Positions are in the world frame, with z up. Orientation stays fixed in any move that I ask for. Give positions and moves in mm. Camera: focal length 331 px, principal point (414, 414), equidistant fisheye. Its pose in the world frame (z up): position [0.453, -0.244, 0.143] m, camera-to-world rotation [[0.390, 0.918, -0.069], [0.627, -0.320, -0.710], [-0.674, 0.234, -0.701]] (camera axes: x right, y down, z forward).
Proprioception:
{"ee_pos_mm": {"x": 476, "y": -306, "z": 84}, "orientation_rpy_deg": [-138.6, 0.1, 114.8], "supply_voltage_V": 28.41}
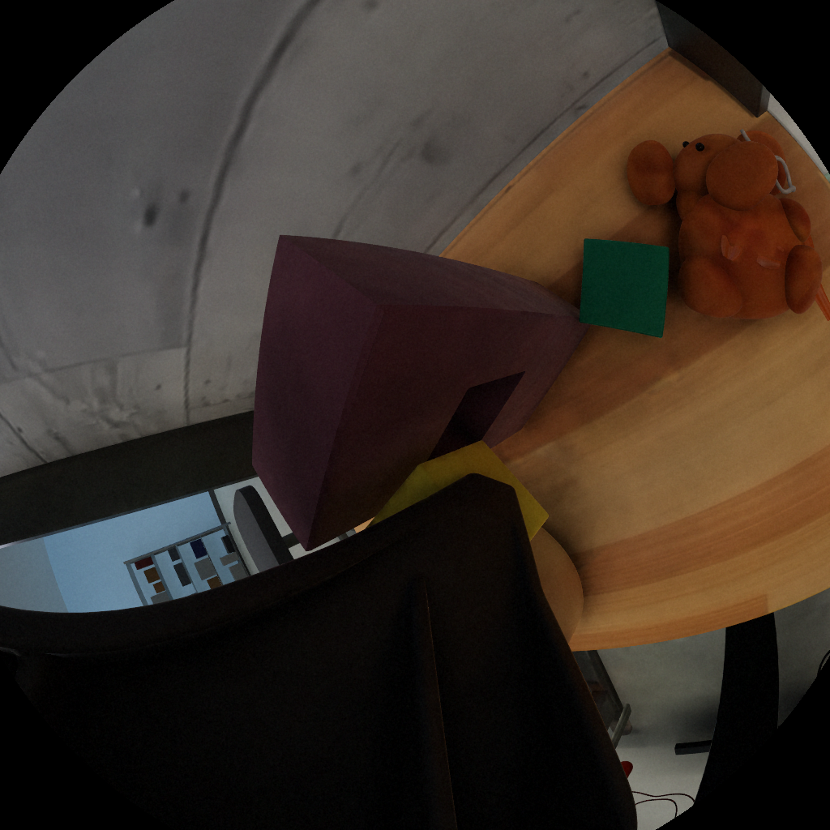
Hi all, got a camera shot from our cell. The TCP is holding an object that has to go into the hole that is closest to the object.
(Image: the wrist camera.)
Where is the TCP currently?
{"x": 476, "y": -306, "z": 84}

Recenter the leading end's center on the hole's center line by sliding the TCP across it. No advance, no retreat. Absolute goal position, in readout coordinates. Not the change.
{"x": 469, "y": -294, "z": 66}
